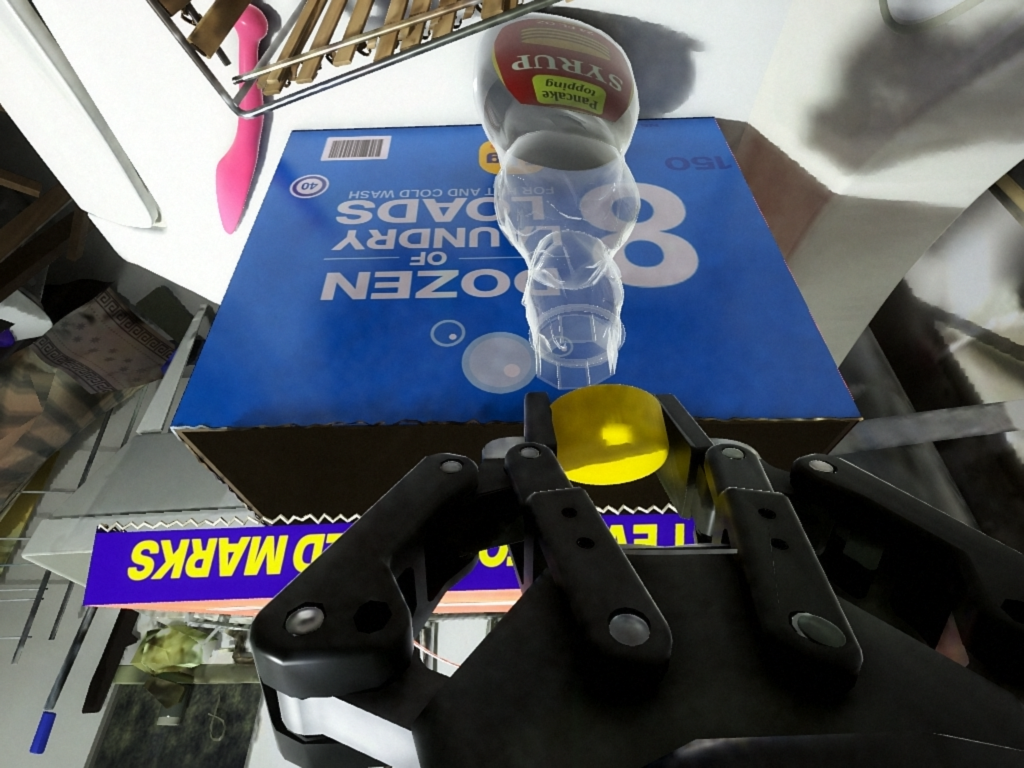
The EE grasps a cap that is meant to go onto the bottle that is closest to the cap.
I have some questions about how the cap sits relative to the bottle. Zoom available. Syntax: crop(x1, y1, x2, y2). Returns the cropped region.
crop(460, 240, 720, 500)
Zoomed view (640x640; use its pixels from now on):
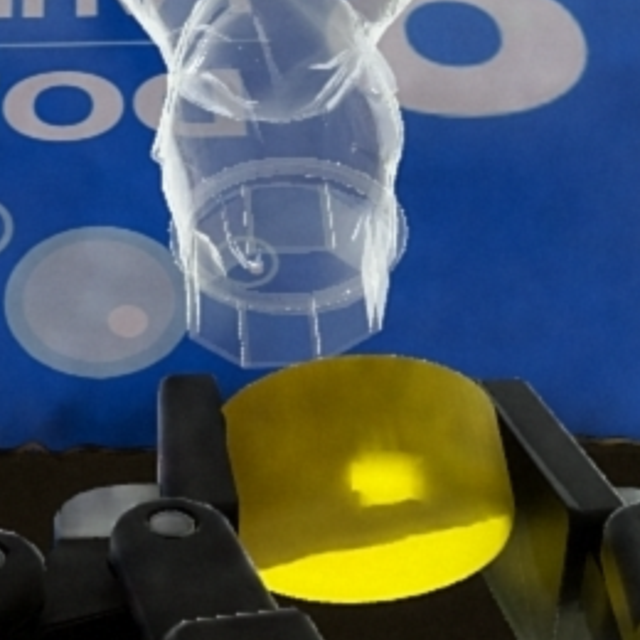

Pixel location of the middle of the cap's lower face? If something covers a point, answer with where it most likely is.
(350, 432)

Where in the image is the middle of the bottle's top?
(286, 310)

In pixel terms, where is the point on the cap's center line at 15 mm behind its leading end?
(365, 541)

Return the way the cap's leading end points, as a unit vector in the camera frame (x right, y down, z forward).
[-0.02, -0.81, 0.58]

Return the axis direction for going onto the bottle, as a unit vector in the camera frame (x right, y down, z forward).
[-0.01, -0.81, 0.59]

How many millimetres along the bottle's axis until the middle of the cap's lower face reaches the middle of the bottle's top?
30 mm

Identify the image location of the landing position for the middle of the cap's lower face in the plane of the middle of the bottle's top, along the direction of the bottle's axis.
(327, 251)

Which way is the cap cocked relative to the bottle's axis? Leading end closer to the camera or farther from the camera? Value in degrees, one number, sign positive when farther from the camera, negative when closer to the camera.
0

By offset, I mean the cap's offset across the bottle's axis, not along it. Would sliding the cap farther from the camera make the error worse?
No

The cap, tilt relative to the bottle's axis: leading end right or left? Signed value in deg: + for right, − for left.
-1

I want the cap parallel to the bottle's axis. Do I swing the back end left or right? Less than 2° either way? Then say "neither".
neither
